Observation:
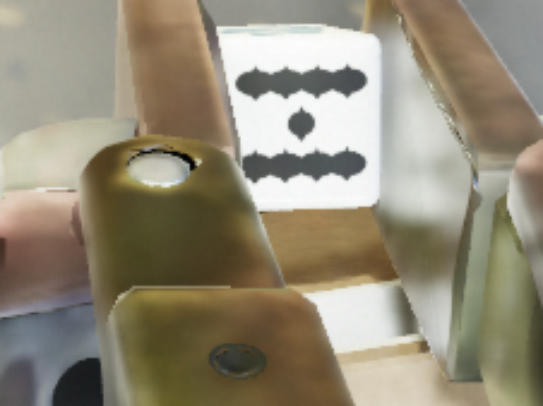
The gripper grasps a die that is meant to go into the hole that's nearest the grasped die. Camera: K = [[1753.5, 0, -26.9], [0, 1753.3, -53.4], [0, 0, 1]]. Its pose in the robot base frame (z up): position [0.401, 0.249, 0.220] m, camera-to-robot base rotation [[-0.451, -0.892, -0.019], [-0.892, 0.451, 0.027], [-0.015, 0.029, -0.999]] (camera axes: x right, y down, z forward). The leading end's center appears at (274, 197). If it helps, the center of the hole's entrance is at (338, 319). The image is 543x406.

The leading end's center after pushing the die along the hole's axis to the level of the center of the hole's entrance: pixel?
(294, 325)
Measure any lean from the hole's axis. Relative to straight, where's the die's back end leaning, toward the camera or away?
It's leaning away from the camera.
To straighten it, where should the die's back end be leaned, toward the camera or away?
It should be leaned toward the camera.
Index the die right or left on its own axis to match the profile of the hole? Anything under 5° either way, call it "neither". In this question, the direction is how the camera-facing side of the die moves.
Left
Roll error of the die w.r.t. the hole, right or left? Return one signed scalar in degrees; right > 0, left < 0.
+9
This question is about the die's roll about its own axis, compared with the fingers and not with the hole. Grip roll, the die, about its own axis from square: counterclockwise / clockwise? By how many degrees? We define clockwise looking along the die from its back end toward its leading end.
8° counterclockwise
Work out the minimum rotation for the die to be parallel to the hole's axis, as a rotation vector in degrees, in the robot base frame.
[0, -1, 9]
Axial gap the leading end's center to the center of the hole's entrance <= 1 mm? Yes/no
No
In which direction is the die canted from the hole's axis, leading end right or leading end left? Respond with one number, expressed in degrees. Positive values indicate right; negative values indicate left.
-8
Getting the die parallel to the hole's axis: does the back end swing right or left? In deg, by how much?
8° left
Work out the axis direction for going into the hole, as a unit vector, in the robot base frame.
[-0.95, 0.30, 0.00]
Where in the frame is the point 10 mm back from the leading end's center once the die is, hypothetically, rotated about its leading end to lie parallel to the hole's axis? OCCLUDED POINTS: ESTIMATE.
(257, 93)
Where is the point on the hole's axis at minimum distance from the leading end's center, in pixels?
(318, 191)
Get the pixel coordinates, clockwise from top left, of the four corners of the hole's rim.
(232, 310), (410, 283), (456, 329), (257, 359)
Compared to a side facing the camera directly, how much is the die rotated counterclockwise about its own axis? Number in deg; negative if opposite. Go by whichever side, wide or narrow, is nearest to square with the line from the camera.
+17
